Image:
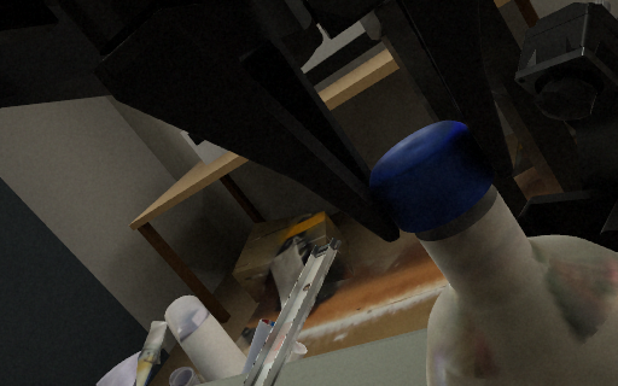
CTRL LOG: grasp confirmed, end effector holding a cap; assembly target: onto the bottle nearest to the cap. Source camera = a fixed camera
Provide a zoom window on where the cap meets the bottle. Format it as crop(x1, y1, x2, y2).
crop(390, 130, 560, 300)
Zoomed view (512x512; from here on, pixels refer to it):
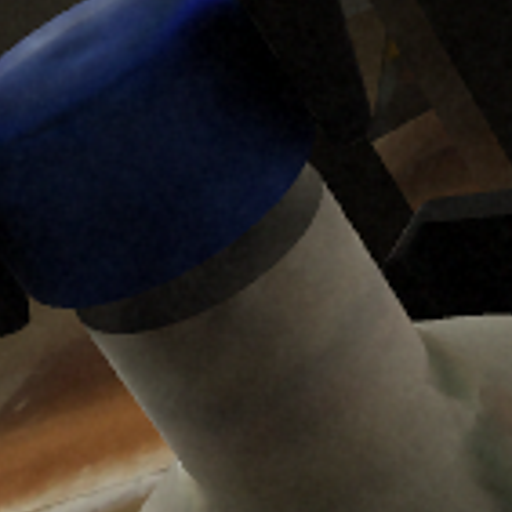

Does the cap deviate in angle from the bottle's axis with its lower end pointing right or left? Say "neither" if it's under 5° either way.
neither

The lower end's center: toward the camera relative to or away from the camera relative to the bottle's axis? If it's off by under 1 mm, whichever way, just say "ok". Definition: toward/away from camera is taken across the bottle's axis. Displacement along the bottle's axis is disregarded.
Toward

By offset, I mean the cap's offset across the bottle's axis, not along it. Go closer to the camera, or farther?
Farther.
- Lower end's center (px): (160, 198)
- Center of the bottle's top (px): (192, 242)
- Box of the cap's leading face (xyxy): [21, 95, 315, 309]
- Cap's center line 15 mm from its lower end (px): (67, 63)
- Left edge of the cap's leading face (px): (22, 286)
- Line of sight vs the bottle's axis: 64°
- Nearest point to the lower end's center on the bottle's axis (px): (158, 190)
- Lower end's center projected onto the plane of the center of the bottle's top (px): (195, 250)
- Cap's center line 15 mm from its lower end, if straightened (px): (69, 60)
